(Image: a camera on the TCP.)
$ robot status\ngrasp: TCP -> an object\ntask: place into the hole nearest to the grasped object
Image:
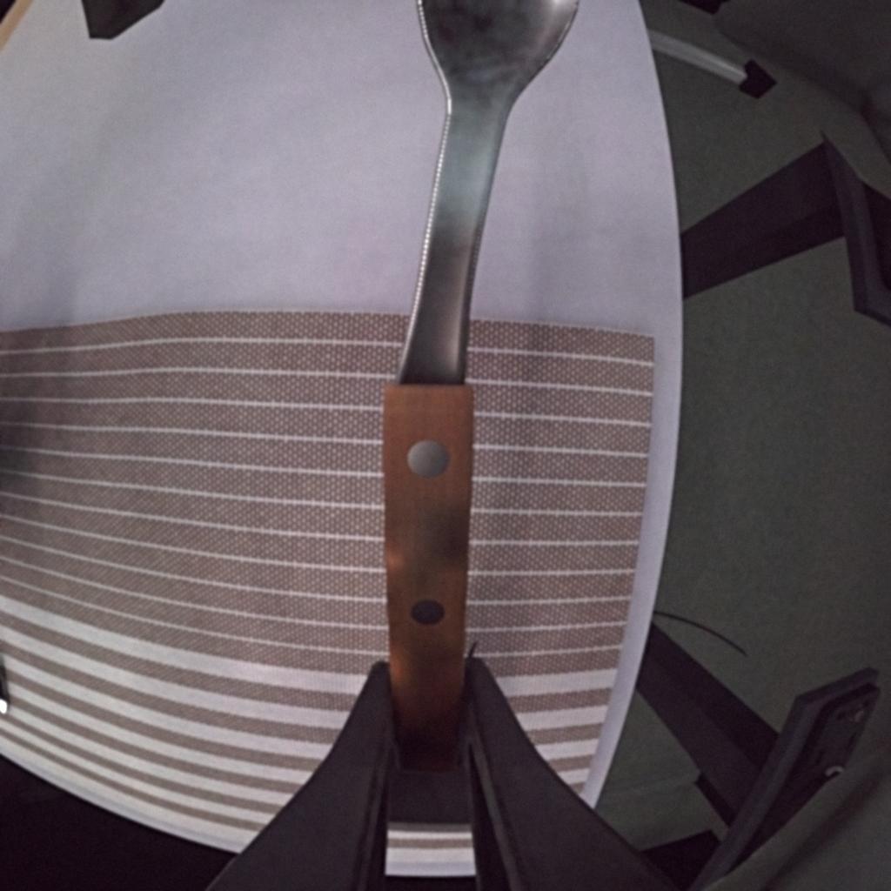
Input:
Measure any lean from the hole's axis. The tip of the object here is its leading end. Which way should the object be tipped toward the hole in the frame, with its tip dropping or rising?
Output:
rising
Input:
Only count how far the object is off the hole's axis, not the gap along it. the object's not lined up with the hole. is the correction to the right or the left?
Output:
to the right
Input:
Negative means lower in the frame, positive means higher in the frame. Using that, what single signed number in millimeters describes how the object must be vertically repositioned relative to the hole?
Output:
+7.2 mm
